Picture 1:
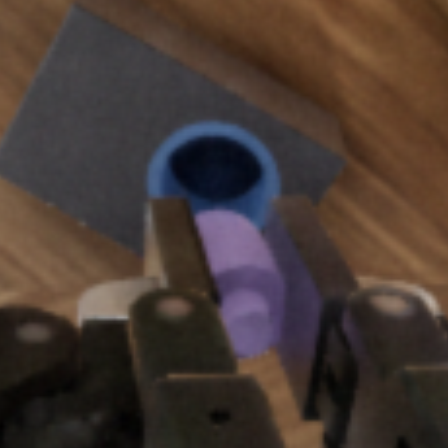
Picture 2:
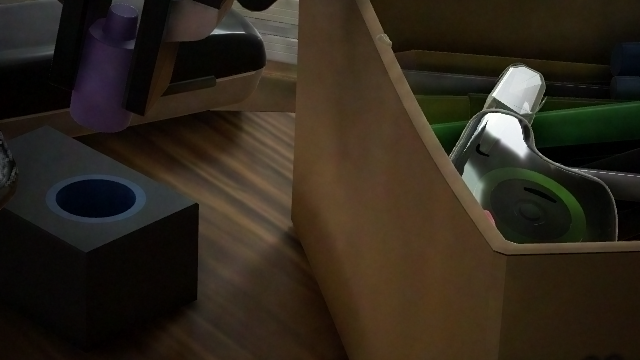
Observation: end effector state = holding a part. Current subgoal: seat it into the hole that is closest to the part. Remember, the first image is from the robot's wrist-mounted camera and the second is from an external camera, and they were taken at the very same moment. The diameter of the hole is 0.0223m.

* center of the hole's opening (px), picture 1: (213, 186)
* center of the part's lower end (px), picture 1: (216, 250)
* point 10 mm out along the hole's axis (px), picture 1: (210, 203)
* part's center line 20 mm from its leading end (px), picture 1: (234, 298)
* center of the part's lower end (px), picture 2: (99, 117)
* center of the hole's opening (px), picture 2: (95, 198)
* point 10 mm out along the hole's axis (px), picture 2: (95, 166)
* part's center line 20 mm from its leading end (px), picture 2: (114, 53)
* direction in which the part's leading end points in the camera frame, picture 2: [-0.24, 0.84, 0.49]
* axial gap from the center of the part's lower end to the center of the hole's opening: 27 mm
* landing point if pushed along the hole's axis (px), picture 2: (99, 203)
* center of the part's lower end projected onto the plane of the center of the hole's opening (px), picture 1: (222, 198)
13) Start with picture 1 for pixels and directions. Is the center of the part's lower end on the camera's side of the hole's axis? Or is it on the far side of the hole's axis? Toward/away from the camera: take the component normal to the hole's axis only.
far side
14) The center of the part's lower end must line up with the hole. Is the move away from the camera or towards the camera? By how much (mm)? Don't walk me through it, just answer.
2 mm towards
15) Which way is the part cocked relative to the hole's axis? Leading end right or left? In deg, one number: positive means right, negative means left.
-11
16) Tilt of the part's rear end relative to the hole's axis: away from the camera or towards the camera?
towards
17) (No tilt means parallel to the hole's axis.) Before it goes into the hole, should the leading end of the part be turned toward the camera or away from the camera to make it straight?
toward
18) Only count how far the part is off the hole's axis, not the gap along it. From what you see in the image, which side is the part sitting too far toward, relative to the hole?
The right
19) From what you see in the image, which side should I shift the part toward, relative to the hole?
The left
